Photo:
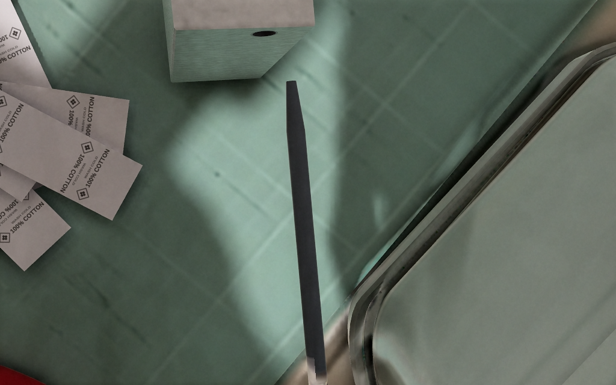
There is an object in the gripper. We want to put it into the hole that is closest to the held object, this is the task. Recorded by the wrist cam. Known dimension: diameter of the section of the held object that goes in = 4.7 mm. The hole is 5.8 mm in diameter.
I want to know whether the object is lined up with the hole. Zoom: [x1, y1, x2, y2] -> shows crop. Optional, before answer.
[150, 0, 400, 250]
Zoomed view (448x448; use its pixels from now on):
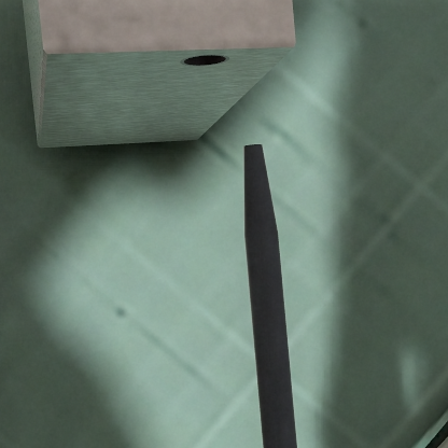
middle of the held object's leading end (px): (252,145)
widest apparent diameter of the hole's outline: 42 px
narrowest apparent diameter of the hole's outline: 10 px
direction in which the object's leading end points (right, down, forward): [-0.09, -0.99, -0.07]
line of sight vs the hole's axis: 77°

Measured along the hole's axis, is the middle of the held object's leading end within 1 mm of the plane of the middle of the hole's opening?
no
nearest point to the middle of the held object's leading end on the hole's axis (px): (213,152)
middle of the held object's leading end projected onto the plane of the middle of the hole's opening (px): (244,51)
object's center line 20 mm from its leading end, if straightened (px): (266,292)

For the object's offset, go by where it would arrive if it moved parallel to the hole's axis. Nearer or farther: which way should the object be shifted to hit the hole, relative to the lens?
Farther

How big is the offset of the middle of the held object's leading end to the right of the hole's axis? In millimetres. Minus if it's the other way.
+5.5
